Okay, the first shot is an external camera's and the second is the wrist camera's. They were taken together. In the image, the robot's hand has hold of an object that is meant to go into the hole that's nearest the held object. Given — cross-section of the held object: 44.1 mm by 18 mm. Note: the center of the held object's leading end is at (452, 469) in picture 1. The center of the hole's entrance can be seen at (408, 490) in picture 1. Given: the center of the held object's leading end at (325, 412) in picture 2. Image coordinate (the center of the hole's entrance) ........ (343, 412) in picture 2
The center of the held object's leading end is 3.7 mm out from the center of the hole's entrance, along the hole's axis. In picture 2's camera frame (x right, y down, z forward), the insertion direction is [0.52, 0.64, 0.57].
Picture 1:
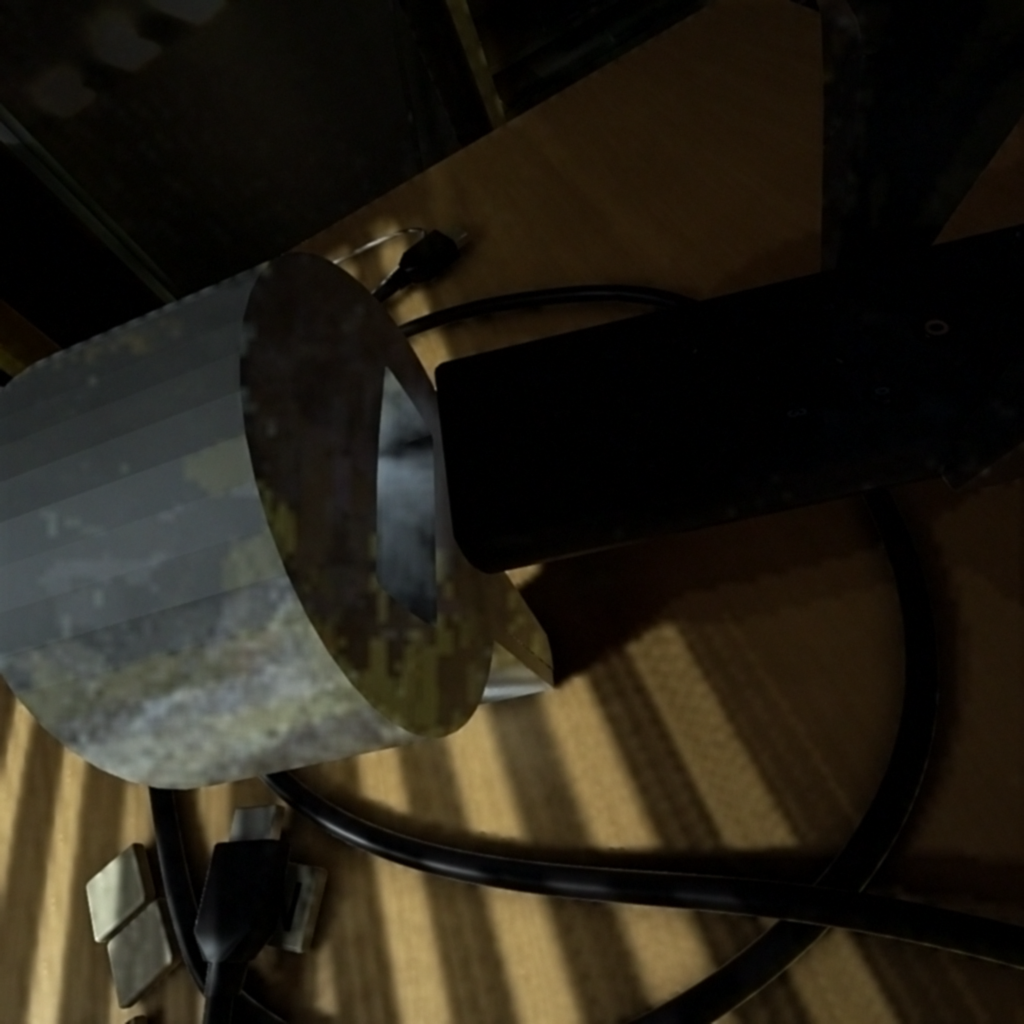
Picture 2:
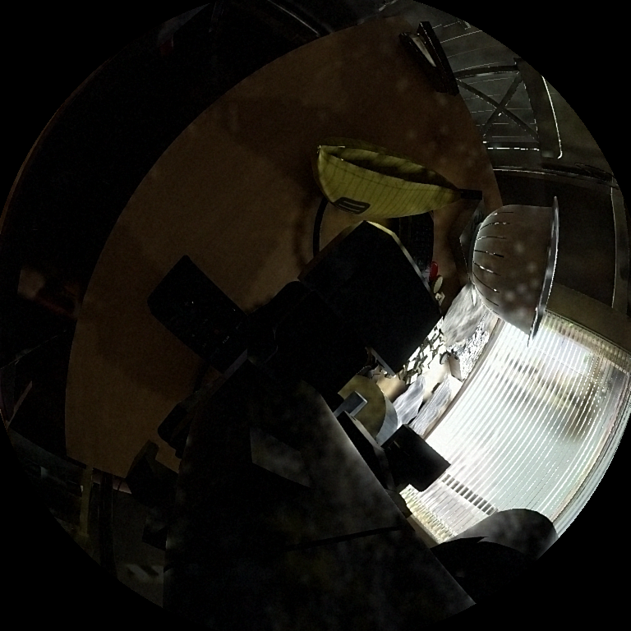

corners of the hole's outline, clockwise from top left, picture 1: (382, 360), (432, 431), (437, 636), (372, 580)
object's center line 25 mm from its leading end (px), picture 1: (574, 441)
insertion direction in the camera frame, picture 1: [-0.94, 0.27, 0.22]
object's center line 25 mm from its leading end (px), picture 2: (309, 401)
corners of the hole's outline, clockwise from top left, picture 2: (319, 421), (355, 389), (368, 402), (330, 436)
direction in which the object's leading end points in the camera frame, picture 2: [0.62, 0.66, 0.43]
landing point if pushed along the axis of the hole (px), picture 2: (327, 413)
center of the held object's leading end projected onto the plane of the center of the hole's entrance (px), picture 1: (435, 474)

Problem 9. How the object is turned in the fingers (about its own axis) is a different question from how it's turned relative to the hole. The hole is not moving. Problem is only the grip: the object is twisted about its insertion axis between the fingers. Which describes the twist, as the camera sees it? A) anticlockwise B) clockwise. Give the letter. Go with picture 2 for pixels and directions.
A

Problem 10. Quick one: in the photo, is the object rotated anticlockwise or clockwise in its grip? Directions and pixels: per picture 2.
It's rotated anticlockwise in its grip.

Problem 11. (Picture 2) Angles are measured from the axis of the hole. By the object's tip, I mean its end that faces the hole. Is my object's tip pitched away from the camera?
No.

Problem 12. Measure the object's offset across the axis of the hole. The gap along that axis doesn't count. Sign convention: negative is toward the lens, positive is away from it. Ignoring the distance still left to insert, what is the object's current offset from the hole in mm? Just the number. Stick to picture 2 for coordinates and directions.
14.2

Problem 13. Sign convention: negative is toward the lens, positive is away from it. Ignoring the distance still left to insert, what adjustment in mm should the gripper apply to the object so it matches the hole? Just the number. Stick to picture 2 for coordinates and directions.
-14.2

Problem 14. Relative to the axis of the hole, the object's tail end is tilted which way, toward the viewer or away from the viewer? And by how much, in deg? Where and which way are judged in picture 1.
8.9 degrees away

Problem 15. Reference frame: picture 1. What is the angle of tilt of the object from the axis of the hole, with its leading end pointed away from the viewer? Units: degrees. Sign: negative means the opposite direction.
-8.9

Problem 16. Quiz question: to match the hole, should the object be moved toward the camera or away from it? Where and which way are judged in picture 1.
Toward it

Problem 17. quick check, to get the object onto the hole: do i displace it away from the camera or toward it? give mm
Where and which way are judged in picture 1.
toward the camera, 16.9 mm
